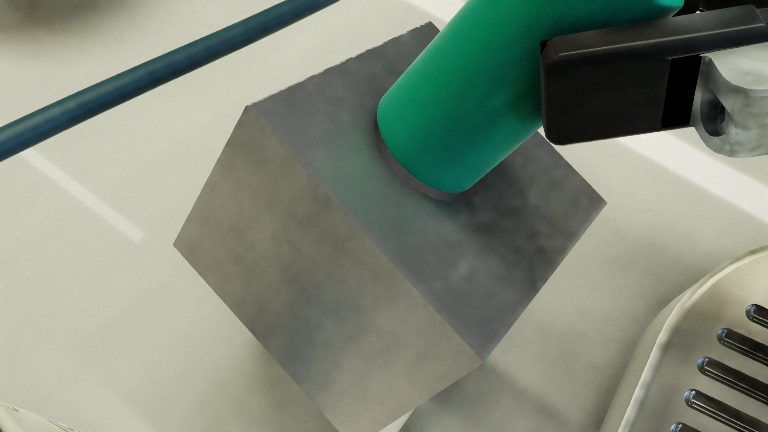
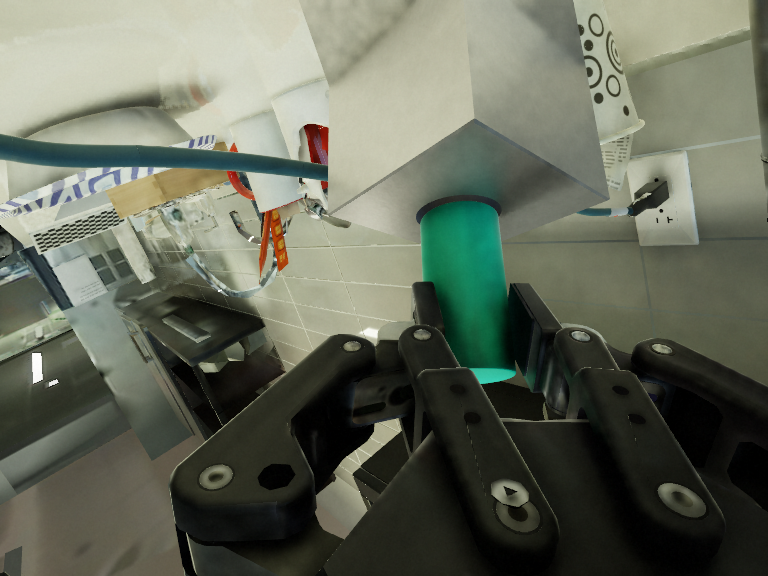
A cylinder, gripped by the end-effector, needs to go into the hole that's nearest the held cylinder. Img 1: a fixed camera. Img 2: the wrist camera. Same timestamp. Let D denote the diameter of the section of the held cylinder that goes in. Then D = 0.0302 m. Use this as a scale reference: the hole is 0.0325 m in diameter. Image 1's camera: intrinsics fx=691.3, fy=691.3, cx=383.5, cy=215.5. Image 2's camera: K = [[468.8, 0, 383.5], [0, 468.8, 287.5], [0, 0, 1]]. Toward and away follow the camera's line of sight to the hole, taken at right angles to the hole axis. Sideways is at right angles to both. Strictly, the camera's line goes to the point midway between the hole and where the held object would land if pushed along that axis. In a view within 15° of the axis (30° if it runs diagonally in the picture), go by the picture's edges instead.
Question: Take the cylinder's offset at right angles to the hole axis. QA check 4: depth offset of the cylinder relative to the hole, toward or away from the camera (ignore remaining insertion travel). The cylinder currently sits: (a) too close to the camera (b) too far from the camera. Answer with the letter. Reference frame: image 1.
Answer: a
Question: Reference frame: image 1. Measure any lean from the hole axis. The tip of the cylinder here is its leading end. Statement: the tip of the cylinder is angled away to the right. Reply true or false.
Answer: false
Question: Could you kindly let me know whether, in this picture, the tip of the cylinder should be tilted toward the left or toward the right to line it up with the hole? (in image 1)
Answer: The tip should be tilted toward the right.
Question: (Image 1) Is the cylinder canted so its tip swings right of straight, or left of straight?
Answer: Left
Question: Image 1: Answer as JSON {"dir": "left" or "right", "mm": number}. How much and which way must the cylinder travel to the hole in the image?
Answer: {"dir": "right", "mm": 1.7}
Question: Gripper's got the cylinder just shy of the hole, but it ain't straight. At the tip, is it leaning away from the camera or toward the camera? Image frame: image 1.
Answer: Toward
